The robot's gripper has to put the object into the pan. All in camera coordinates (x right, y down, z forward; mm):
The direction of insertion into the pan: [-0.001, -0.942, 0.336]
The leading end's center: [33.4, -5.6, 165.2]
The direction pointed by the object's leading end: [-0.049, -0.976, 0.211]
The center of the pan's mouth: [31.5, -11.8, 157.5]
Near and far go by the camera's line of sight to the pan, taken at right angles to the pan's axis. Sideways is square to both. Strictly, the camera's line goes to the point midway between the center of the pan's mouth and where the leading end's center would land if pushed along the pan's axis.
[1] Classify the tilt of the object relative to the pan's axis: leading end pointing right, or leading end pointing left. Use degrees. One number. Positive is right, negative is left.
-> -1
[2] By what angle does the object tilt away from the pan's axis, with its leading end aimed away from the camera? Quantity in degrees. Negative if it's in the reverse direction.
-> -8
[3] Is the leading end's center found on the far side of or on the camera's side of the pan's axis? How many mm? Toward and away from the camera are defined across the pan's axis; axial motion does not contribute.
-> Far side, 9.5 mm
